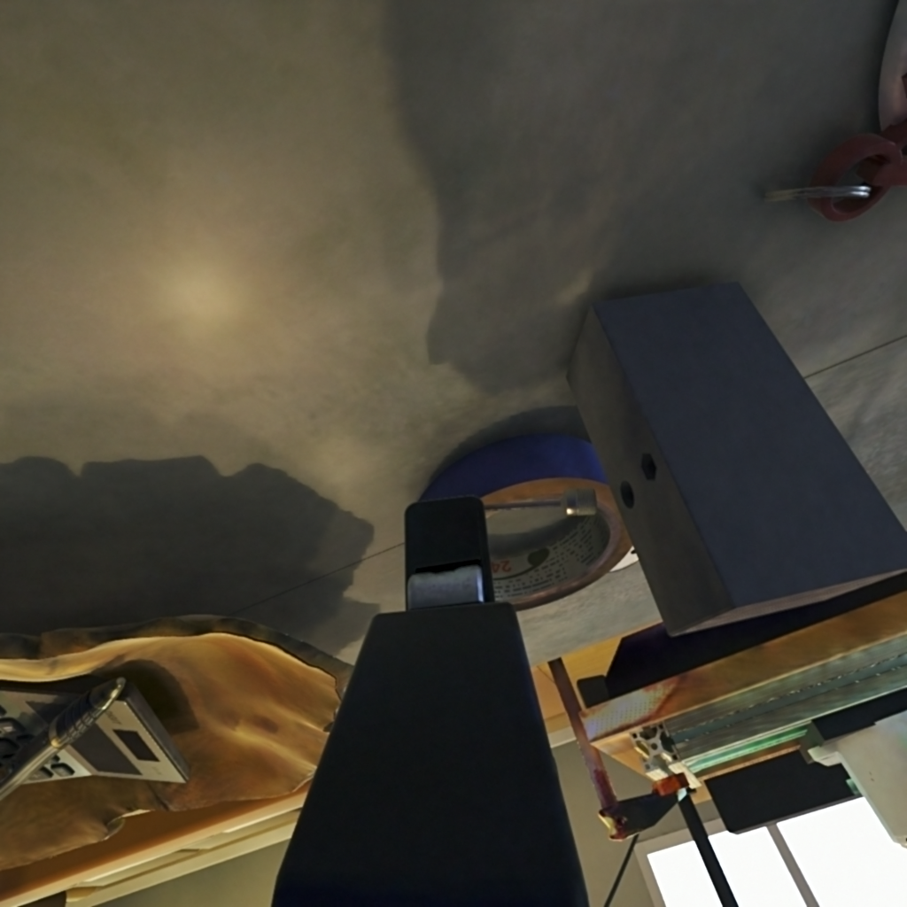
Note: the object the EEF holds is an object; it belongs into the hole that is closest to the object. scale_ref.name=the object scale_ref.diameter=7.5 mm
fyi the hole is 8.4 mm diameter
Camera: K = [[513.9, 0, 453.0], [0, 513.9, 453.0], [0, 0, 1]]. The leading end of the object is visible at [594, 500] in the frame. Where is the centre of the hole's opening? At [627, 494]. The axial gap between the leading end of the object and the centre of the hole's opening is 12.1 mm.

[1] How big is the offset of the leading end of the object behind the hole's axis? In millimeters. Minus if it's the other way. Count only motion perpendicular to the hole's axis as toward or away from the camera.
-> -5

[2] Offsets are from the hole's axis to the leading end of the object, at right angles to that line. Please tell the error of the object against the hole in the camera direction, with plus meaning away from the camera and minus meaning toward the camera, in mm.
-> -5 mm
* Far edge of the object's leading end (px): [592, 501]

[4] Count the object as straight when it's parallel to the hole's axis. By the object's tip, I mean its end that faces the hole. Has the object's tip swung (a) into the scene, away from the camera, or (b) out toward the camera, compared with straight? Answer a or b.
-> b

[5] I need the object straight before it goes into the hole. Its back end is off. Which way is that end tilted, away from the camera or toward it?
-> Away from the camera.
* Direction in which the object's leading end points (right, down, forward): [0.99, -0.08, -0.09]
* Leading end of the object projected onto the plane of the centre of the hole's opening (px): [635, 492]
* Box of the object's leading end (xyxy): [591, 487, 597, 514]
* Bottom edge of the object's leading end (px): [595, 514]
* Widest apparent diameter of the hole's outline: 29 px
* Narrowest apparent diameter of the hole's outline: 13 px

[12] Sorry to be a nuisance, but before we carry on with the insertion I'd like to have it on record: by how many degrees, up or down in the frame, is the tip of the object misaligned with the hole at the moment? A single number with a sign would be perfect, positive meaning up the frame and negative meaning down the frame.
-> -7°
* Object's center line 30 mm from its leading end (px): [486, 508]
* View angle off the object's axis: 80 degrees
